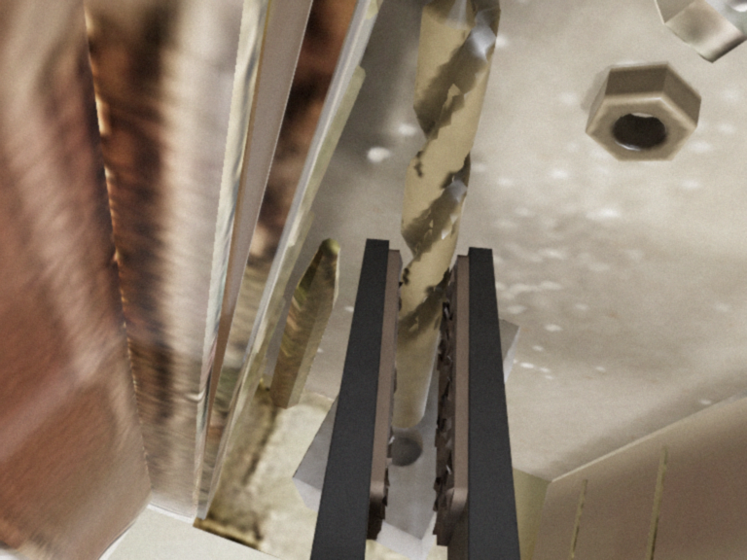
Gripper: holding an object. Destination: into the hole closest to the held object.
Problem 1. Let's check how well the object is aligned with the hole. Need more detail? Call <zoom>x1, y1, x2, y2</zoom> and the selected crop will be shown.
<zoom>300, 300, 480, 480</zoom>
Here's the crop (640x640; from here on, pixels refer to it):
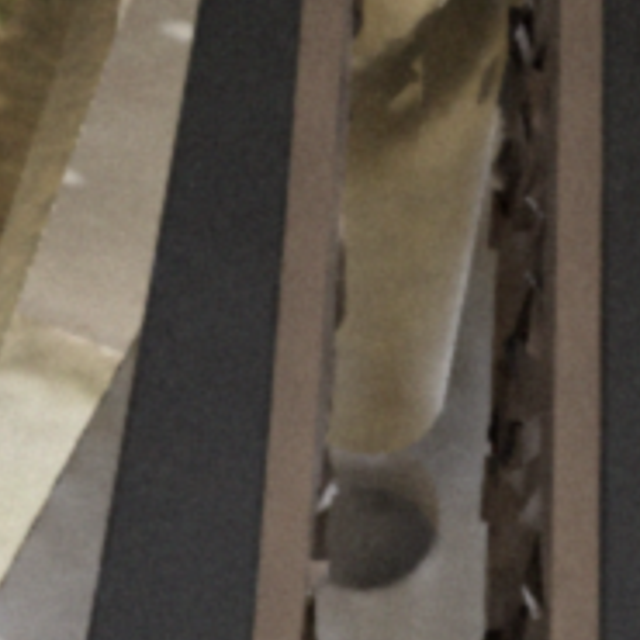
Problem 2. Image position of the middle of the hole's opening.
(360, 512)
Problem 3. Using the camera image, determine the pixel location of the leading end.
(368, 391)
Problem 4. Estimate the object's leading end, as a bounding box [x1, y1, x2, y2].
[293, 324, 443, 459]
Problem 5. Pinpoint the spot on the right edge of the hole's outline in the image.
(440, 505)
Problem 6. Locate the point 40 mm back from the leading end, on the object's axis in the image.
(415, 73)
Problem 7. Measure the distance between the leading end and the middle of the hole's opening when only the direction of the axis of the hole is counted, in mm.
5 mm
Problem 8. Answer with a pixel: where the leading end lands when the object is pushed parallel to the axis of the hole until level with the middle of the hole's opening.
(370, 418)
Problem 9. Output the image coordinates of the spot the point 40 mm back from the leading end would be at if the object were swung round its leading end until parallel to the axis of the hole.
(347, 141)
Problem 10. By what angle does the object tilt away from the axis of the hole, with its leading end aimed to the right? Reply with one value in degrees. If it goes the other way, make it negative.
-6
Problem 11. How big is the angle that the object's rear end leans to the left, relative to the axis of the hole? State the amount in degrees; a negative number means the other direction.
-6
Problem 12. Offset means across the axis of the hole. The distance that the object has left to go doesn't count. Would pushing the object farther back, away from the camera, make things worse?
Yes
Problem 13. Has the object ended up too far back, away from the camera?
Yes
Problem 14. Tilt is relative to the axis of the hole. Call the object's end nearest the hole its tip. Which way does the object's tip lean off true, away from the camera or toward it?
Toward
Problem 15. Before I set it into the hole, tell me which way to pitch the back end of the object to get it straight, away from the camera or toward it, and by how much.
Toward the camera by 6°
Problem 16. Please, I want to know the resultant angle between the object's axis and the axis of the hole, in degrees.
9°
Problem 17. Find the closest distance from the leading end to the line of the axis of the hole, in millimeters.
7 mm
